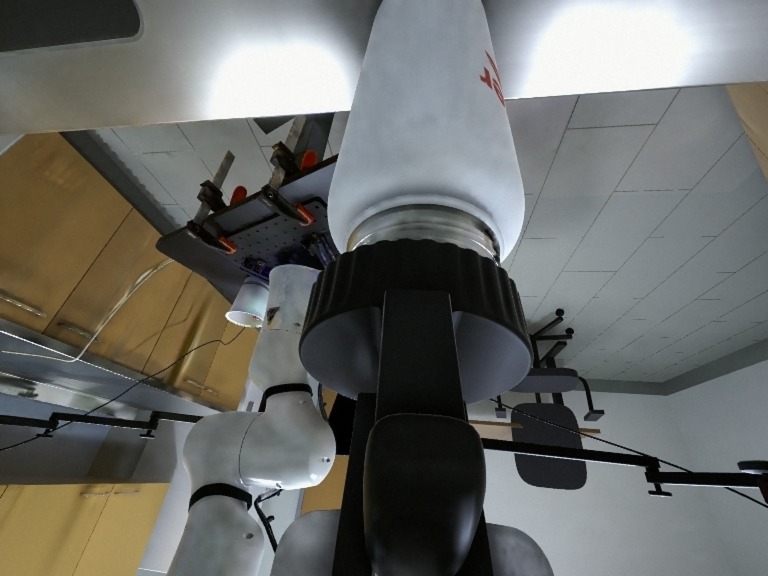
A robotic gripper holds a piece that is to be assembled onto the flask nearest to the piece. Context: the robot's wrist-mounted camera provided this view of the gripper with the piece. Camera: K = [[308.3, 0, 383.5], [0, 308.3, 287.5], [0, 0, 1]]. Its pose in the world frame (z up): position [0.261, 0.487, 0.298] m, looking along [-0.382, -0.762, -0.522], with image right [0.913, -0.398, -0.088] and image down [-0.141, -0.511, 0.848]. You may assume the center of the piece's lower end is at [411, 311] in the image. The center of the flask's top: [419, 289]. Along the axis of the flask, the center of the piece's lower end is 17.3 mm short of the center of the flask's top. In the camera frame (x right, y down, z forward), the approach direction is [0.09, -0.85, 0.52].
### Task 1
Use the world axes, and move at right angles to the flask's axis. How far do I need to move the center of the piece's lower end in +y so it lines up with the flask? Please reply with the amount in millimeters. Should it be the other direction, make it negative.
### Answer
-13.6
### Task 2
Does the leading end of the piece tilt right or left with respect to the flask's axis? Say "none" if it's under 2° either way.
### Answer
none
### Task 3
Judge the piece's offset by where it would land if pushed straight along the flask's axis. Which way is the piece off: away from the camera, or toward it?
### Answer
toward
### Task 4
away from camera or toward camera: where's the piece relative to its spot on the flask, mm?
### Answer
toward camera, 13.4 mm
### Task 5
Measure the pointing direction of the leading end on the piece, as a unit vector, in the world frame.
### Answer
[-0.06, -0.13, -0.99]
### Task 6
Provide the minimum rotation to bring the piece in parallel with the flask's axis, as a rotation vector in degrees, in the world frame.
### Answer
[8, -3, 0]
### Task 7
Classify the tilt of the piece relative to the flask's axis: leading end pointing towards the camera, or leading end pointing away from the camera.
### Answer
Away
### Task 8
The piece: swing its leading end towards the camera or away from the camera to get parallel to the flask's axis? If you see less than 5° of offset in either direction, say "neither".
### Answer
Towards
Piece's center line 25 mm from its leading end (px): [409, 380]
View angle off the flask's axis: 58°
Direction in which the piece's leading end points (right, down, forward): [0.09, -0.76, 0.64]
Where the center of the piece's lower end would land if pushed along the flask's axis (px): [413, 270]
